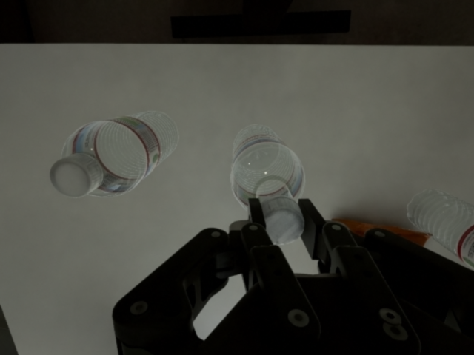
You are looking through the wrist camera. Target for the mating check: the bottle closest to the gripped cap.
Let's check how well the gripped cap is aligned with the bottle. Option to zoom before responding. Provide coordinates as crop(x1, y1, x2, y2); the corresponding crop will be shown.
crop(220, 140, 330, 250)
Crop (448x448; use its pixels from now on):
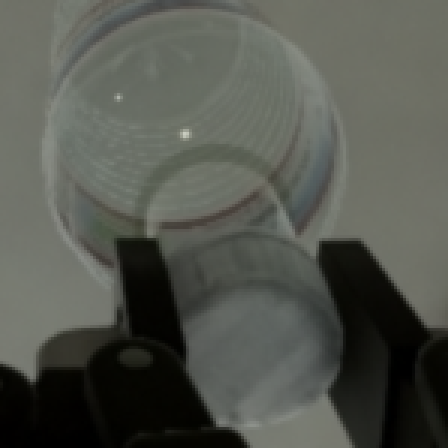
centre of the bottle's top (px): (214, 224)
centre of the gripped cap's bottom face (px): (237, 301)
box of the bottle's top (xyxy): [132, 147, 296, 298]
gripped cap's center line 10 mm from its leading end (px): (247, 339)
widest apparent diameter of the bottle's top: 164 px
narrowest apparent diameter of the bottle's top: 150 px
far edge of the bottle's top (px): (237, 294)
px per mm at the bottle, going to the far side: 5.1
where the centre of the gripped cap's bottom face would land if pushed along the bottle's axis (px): (216, 240)

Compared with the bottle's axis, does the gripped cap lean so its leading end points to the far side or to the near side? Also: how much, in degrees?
8° to the near side

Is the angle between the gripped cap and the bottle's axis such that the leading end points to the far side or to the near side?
near side

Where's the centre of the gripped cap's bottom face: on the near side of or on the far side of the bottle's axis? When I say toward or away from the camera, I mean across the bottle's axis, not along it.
far side

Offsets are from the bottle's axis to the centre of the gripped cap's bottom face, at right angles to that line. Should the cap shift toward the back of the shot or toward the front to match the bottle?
Toward the front
